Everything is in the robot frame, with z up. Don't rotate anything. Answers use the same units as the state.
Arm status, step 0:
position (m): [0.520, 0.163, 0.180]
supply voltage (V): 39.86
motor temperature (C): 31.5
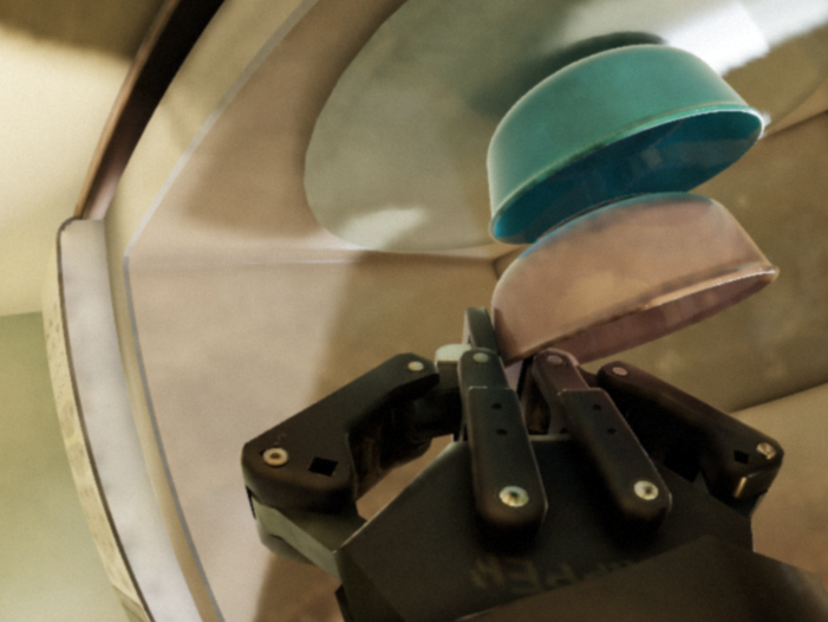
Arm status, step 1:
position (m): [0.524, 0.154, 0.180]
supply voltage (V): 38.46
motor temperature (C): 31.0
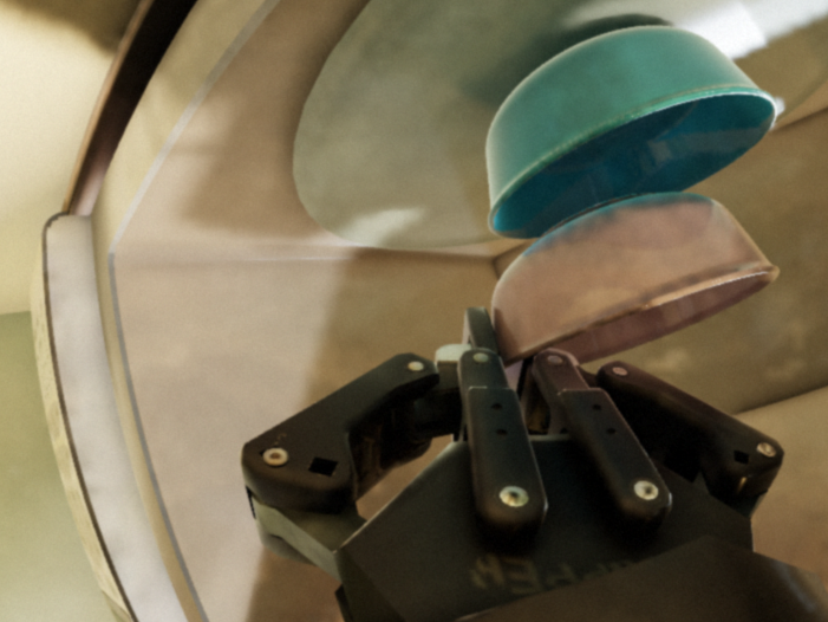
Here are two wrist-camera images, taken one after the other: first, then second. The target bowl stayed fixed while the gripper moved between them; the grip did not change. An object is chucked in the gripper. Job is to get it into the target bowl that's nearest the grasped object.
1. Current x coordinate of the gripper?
0.524
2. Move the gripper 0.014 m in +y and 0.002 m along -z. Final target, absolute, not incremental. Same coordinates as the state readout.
[0.524, 0.168, 0.178]
